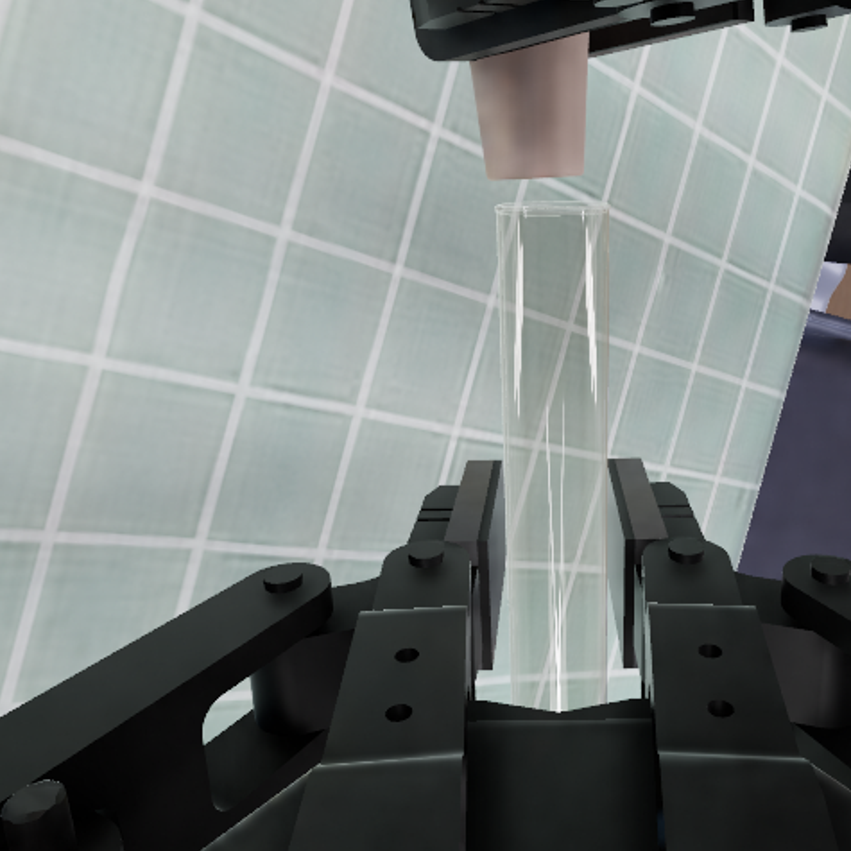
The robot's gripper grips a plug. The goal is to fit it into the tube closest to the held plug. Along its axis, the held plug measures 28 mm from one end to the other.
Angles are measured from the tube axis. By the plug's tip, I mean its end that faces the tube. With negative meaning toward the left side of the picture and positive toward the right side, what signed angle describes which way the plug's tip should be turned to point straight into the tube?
-2°
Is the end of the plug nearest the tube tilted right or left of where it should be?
right
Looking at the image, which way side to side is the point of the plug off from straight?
Right
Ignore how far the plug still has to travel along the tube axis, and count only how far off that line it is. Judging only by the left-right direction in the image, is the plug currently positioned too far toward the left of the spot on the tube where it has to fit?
Yes
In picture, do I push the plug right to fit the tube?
Yes
